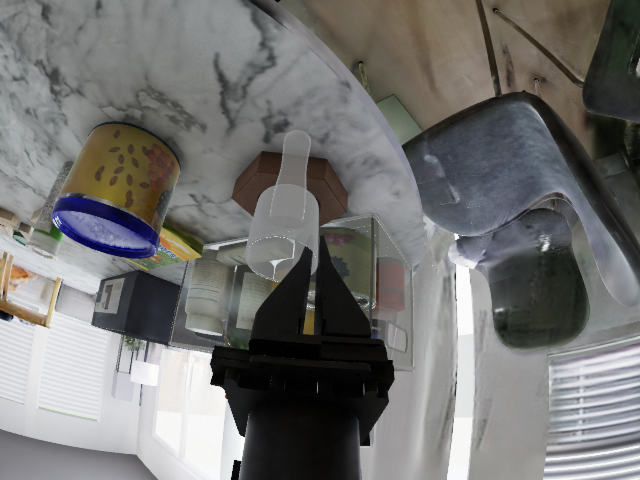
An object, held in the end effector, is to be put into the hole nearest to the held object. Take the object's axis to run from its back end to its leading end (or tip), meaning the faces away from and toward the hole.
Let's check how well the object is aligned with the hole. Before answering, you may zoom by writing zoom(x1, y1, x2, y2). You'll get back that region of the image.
zoom(210, 120, 390, 300)
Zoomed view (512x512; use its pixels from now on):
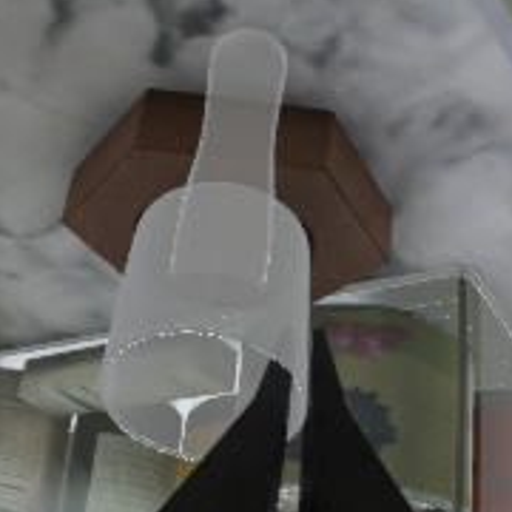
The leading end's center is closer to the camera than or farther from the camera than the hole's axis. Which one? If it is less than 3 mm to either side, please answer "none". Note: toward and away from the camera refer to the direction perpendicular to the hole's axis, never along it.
closer
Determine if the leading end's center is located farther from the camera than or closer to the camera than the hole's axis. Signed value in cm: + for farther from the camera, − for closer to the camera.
-1.3
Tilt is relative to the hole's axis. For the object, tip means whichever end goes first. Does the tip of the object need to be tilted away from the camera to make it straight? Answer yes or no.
no
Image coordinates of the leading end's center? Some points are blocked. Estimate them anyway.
x=222, y=246
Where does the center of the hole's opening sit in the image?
x=224, y=243
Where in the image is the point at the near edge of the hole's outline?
x=231, y=192
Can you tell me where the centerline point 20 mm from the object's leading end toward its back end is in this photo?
x=213, y=305
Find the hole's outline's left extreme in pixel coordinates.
x=132, y=230
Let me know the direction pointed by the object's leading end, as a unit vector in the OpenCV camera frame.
[0.03, -0.76, 0.64]
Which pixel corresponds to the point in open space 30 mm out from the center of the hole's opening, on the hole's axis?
x=209, y=345
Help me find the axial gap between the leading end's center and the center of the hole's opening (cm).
0.8
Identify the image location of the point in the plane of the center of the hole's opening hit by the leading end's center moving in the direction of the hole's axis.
x=226, y=217
